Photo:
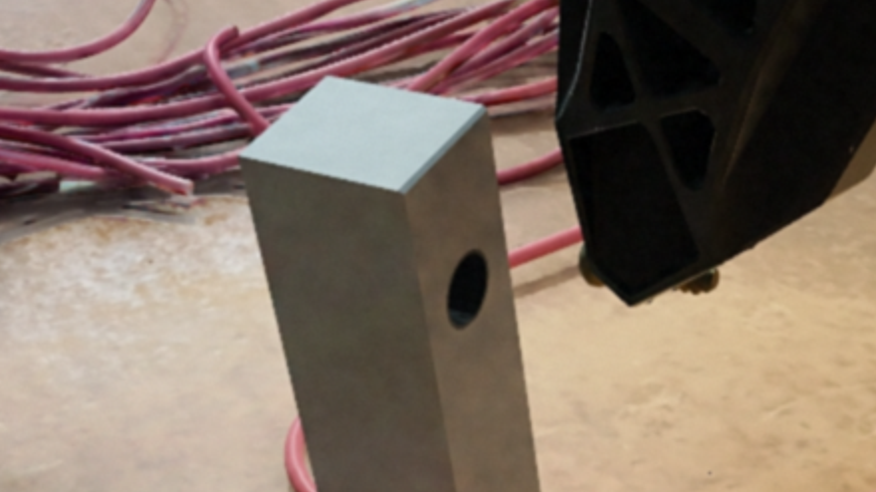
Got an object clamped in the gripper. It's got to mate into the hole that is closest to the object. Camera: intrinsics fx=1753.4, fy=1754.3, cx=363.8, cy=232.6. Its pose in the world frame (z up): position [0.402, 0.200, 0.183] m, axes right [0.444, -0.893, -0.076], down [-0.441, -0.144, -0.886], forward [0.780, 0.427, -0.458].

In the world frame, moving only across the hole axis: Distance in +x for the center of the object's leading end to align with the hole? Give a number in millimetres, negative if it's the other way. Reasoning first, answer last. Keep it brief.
Move down in the image ≈ 5.9 mm, along [-0.53, 0.07, -0.84]
Move away from the camera ≈ 0.6 mm, along [0.84, -0.11, -0.54]
x: 5.9 × -0.53 + 0.6 × 0.84 = -2.6 mm
Answer: -2.6
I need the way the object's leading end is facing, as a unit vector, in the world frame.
[0.13, 0.99, -0.04]
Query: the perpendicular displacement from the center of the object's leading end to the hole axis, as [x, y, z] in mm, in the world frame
[-2.6, 0.3, -5.3]
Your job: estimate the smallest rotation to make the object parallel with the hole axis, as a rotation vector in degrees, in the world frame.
[2, 0, 0]
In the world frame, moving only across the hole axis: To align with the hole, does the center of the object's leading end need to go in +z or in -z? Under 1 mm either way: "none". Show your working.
Move down in the image ≈ 5.9 mm, along [-0.53, 0.07, -0.84]
Move away from the camera ≈ 0.6 mm, along [0.84, -0.11, -0.54]
z: 5.9 × -0.84 + 0.6 × -0.54 = -5.3 mm
Answer: -z
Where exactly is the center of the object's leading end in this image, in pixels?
(585,255)
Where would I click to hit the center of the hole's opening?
(468,289)
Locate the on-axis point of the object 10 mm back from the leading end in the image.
(681,273)
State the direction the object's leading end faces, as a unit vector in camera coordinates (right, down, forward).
[-0.82, -0.17, 0.55]
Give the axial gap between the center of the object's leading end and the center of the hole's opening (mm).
11.7 mm
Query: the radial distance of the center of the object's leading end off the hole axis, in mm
5.9 mm
